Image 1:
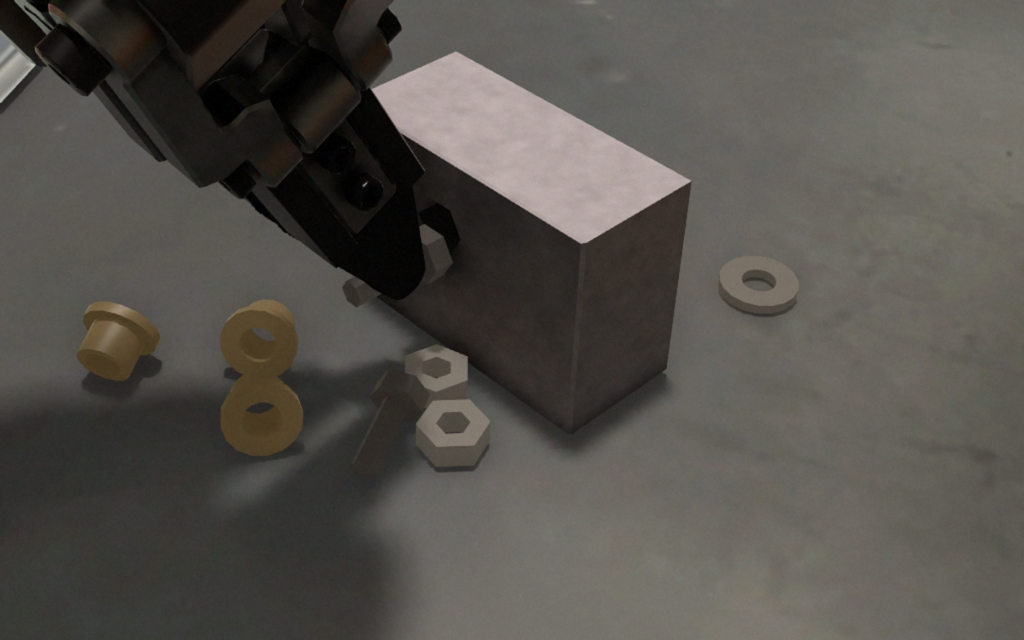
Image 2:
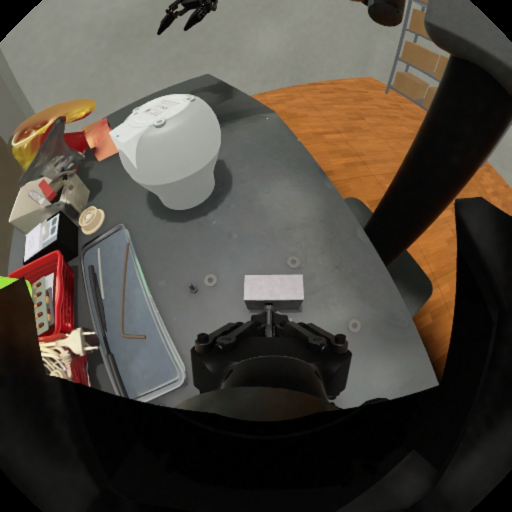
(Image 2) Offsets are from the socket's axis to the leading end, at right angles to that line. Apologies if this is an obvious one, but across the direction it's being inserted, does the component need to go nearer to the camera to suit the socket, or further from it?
nearer
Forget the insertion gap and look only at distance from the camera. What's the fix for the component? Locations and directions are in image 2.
Move it toward the camera.
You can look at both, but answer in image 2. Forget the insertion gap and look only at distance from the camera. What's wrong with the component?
Too far from the camera.
